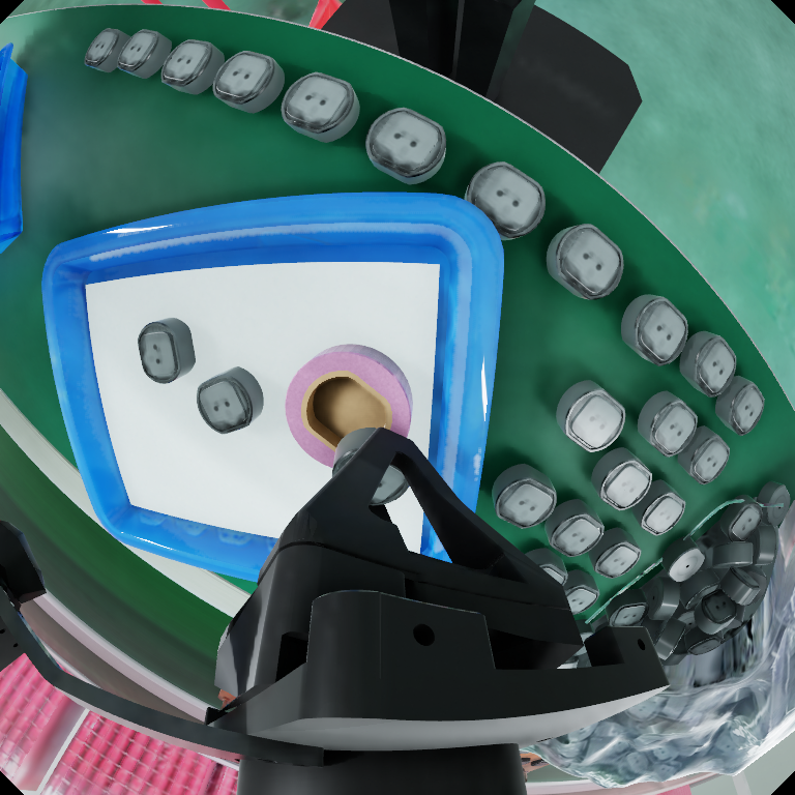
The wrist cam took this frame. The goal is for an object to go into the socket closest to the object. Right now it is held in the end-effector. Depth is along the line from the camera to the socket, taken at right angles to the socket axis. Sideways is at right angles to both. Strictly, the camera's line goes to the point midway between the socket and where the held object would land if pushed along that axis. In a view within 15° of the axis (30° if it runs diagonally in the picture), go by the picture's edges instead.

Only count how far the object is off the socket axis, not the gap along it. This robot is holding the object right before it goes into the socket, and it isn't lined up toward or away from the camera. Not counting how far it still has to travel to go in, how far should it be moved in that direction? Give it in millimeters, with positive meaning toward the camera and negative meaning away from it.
+9.1 mm
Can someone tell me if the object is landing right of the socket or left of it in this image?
It's landing right of it.
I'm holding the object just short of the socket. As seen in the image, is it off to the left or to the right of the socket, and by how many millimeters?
To the right, 15.2 mm
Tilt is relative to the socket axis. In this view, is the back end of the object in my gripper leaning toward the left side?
No
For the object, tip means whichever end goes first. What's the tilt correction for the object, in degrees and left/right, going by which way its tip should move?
10° right
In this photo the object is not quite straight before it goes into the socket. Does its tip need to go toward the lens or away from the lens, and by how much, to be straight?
Away from the lens, 7°
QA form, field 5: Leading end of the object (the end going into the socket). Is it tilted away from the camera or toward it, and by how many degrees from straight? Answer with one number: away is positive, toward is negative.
-7°
